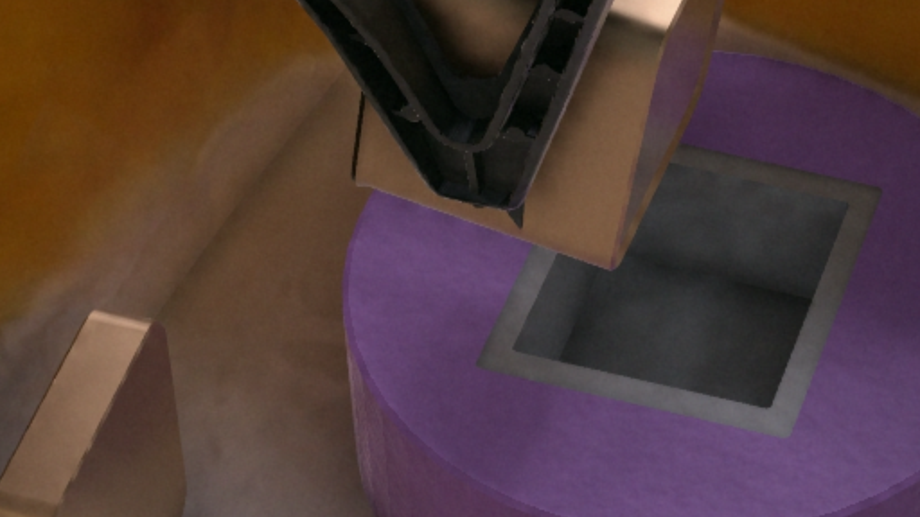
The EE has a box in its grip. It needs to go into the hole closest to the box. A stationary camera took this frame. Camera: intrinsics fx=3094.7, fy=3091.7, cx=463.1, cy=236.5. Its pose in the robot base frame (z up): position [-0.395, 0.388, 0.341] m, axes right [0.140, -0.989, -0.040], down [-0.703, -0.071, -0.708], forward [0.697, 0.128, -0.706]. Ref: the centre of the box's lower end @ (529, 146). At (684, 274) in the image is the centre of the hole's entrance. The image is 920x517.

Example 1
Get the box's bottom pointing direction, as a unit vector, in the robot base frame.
[-0.02, 0.16, -0.99]
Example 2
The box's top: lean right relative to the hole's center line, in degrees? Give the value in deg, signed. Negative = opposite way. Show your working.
Bottom at (529, 146)
10 mm back along its center line: (538, 97)
If it were straight, that would be at (528, 96)
The difference has a component of 10.8 px right
At about 6.83 px/mm, that's 10.8 / 6.83 = 1.6 mm
Its top leans asin(1.6 / 10) = 9° that way, so its bottom points left
Answer: 9
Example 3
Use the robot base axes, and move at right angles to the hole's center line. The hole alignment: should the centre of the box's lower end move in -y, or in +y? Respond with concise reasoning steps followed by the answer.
Move right ≈ 23.4 mm, along [0.11, -0.99, 0.00]
Move away from the camera ≈ 5.9 mm, along [0.99, 0.11, 0.00]
y: 23.4 × -0.99 + 5.9 × 0.11 = -22.5 mm
Answer: -y
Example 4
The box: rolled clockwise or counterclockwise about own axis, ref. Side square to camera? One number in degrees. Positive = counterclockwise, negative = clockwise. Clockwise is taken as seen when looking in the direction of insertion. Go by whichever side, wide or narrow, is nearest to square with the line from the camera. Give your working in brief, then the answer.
Across its bottom, its midline runs from (404, 103) to (657, 189)
Square to the camera, that would run from (396, 122) to (662, 170)
So it's rolled about 12° clockwise
Answer: -12
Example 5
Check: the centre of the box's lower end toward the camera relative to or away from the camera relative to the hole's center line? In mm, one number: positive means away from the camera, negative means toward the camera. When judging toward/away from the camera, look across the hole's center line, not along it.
-5.9
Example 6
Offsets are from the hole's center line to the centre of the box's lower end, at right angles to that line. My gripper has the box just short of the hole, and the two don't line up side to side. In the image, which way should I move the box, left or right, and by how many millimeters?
Right, 23.4 mm
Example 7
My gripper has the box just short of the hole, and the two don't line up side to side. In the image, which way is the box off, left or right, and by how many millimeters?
Left, 23.4 mm
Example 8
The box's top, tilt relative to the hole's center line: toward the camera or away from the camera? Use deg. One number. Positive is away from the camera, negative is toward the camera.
0
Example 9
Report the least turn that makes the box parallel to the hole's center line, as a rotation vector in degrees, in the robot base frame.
[-9, -1, 0]
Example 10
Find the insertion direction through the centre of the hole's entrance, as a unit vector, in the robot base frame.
[0.00, 0.00, -1.00]
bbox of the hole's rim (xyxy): [511, 148, 850, 411]
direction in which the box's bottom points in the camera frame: [-0.12, 0.70, 0.71]
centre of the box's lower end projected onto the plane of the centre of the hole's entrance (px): (535, 302)
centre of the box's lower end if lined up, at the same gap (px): (686, 117)
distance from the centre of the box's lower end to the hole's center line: 24.2 mm
